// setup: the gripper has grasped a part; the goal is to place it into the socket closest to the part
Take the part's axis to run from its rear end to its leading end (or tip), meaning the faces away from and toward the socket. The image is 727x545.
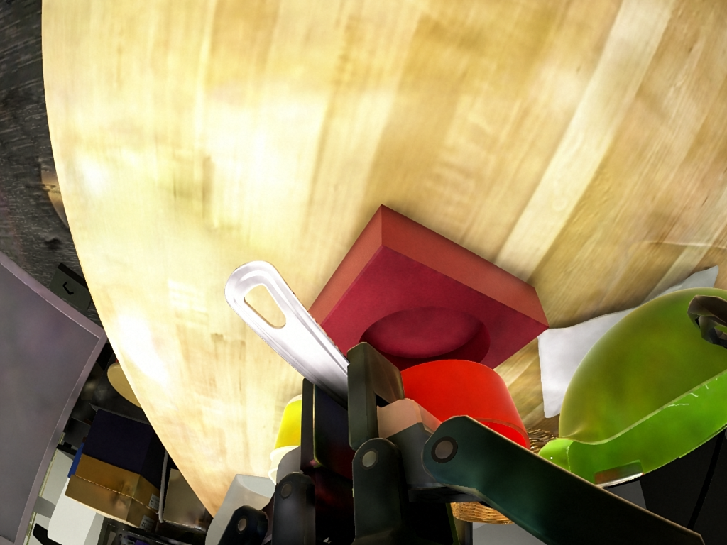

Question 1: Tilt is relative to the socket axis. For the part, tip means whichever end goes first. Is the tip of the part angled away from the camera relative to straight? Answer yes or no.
yes
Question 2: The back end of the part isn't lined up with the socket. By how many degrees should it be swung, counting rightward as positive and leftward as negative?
-4°
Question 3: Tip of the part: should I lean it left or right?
Right.
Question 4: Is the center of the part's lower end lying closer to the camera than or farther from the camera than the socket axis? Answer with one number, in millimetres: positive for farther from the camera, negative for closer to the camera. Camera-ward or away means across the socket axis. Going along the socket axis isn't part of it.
-0.9
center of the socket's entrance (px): [424, 351]
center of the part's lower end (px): [436, 409]
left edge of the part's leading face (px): [365, 418]
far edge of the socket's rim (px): [427, 384]
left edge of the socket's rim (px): [358, 357]
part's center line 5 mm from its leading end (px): [438, 417]
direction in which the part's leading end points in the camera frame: [0.00, -0.51, 0.86]
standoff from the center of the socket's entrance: 36.3 mm
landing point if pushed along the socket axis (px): [431, 349]
